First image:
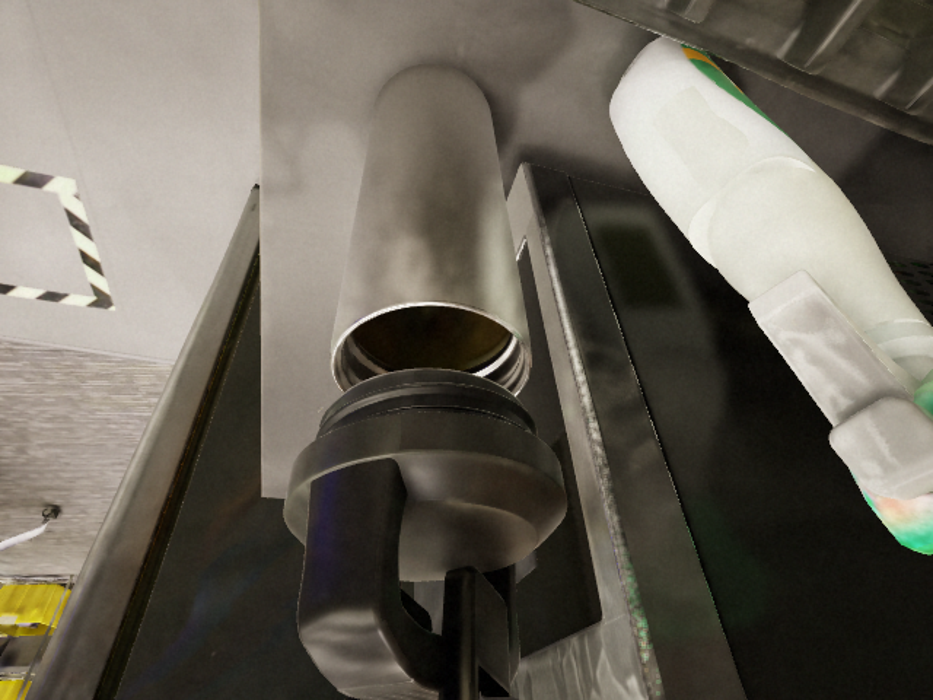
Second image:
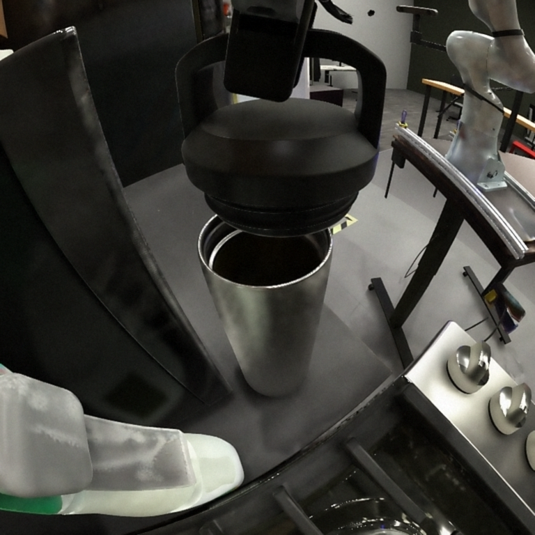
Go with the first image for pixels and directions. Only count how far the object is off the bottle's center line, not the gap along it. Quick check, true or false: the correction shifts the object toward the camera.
False
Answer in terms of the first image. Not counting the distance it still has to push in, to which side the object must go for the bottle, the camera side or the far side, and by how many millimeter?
To the far side, 12 mm.
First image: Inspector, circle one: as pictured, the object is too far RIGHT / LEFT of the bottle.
Left
